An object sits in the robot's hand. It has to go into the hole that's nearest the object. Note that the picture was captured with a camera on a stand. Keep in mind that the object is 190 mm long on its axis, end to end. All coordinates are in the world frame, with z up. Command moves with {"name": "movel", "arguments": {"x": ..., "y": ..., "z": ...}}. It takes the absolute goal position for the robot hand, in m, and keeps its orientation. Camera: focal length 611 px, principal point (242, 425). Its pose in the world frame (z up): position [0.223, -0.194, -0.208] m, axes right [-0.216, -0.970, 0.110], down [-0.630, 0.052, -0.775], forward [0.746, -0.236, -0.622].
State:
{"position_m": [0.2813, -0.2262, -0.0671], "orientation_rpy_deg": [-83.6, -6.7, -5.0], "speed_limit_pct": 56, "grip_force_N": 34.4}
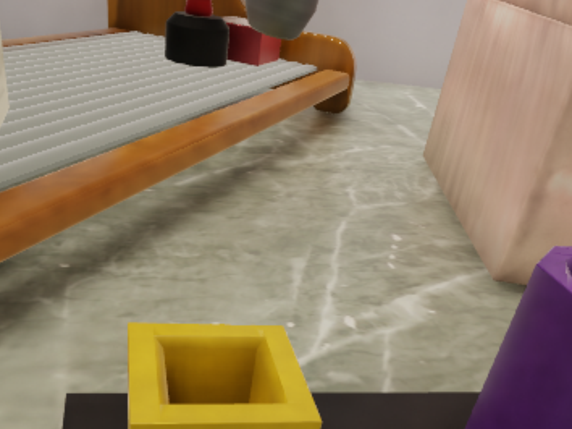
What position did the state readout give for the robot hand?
[0.2813, -0.2262, -0.0671]

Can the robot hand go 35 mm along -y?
{"name": "movel", "arguments": {"x": 0.2813, "y": -0.2612, "z": -0.0671}}
